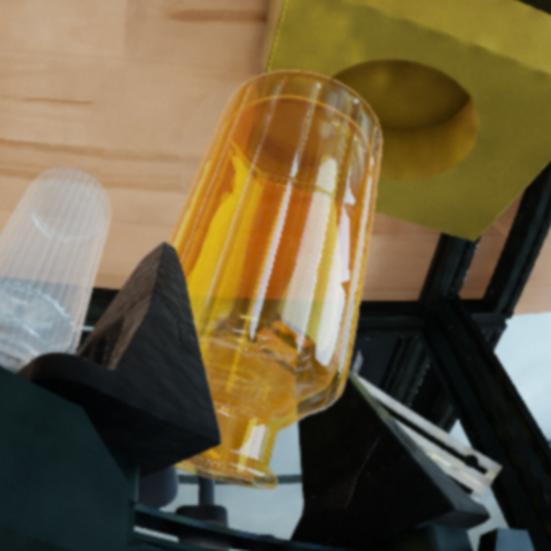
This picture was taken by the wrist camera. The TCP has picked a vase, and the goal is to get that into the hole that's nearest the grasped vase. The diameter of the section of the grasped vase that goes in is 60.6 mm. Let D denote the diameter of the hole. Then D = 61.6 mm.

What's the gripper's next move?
Move the vase 33.0 mm to the right and 9.1 mm toward the viewer. Then slide it straight in.

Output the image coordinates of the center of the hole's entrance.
[394, 126]

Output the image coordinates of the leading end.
[303, 128]

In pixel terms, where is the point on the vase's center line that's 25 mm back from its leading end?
[289, 179]

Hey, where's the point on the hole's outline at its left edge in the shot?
[311, 110]

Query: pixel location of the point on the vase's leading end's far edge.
[298, 176]

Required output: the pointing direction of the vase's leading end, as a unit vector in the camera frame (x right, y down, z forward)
[0.22, -0.73, 0.65]

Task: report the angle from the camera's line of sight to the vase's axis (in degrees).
47.0

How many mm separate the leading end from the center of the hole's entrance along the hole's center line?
0.8 mm

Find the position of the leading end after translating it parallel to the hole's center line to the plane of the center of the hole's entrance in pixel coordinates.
[303, 126]

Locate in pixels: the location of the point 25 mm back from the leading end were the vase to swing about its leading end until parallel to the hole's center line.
[289, 179]
